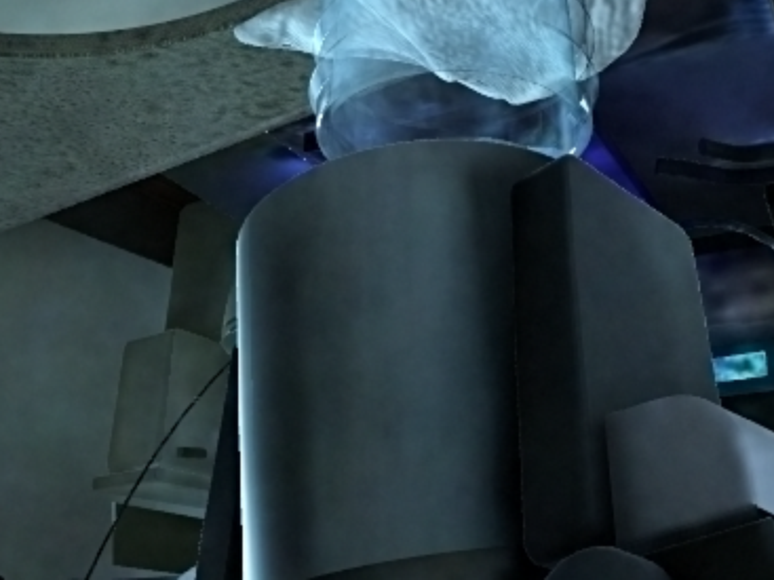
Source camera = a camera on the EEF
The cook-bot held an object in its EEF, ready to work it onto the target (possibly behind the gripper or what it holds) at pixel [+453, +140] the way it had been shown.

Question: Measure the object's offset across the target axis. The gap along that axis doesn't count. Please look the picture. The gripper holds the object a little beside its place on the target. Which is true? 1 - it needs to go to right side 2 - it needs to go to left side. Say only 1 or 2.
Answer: 1

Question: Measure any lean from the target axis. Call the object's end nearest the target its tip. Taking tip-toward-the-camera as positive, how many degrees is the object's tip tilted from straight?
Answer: -6 degrees

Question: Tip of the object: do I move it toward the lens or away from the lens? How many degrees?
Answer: Toward the lens, 6°

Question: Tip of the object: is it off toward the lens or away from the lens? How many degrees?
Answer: Away from the lens, 6°

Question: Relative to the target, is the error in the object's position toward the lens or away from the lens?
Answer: Toward the lens

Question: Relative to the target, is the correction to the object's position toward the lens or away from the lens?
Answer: Away from the lens

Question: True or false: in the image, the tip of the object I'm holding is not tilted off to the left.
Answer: False
